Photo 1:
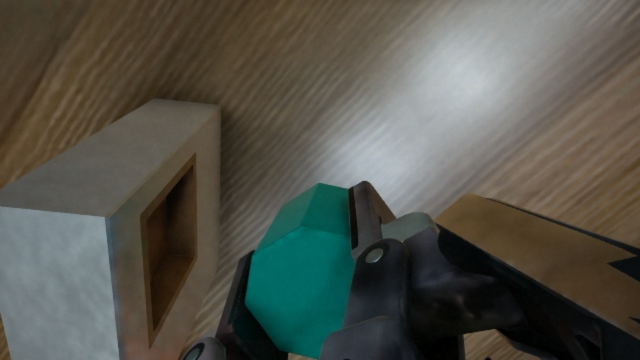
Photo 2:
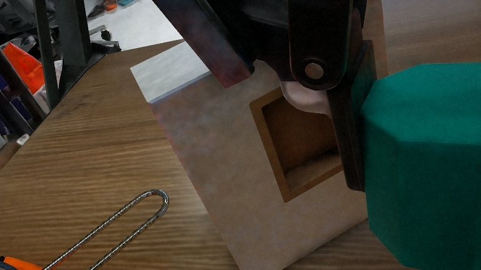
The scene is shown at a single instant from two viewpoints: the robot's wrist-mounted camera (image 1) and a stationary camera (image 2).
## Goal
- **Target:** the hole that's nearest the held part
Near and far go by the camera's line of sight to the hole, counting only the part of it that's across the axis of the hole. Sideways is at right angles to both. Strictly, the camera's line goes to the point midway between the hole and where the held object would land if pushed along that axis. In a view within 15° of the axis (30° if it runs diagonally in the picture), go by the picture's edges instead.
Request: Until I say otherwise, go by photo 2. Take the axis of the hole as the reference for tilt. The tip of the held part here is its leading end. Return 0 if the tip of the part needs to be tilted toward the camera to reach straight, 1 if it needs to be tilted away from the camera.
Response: 0

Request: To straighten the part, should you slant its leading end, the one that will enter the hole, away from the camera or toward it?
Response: toward

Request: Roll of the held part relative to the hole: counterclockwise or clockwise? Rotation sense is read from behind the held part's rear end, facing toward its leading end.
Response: Clockwise

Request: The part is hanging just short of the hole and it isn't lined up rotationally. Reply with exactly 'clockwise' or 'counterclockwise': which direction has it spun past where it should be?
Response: clockwise
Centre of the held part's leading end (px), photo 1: [265, 250]
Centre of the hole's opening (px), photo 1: [174, 241]
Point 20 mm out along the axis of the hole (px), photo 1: [233, 247]
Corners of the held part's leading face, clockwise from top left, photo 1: [282, 201], [274, 249], [242, 312], [252, 251]
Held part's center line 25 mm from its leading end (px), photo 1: [345, 268]
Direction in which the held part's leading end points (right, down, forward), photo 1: [-0.98, -0.21, 0.06]
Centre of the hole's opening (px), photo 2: [322, 128]
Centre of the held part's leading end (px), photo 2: [398, 133]
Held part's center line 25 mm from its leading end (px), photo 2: [462, 177]
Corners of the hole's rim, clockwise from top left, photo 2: [260, 107], [359, 55], [372, 145], [290, 193]
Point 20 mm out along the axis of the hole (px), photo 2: [355, 156]
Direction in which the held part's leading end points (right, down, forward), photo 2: [-0.29, -0.43, 0.85]
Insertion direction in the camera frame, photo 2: [-0.39, -0.48, 0.79]
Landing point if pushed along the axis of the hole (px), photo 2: [335, 91]
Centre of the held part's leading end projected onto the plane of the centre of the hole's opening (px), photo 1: [160, 239]
